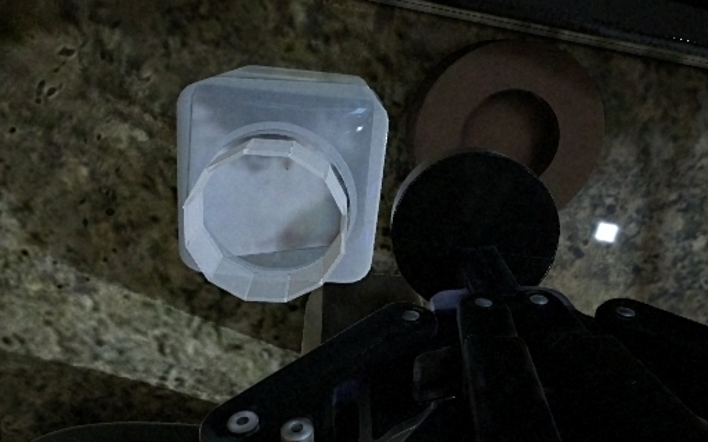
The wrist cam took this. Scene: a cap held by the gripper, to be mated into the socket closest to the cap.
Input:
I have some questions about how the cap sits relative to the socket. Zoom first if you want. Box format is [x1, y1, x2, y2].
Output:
[250, 10, 640, 400]
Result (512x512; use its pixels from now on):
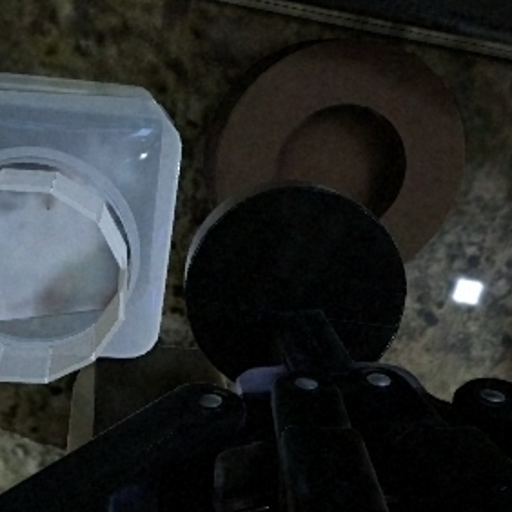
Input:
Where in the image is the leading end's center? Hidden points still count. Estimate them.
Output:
(282, 277)
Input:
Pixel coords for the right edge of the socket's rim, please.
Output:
(405, 172)
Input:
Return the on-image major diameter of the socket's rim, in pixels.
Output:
140
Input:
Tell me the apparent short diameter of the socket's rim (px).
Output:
125
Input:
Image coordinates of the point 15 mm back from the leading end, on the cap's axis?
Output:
(290, 291)
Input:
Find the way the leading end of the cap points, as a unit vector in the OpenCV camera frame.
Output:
[0.08, -0.23, 0.97]
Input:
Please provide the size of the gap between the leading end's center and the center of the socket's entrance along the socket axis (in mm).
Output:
99.0
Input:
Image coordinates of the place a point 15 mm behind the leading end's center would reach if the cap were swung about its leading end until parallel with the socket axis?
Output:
(296, 297)
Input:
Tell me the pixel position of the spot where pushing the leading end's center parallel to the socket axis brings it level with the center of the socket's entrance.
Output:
(225, 198)
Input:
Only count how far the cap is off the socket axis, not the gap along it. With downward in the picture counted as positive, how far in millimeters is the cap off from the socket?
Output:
+10.6 mm
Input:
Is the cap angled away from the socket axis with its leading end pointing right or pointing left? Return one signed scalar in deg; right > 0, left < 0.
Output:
6
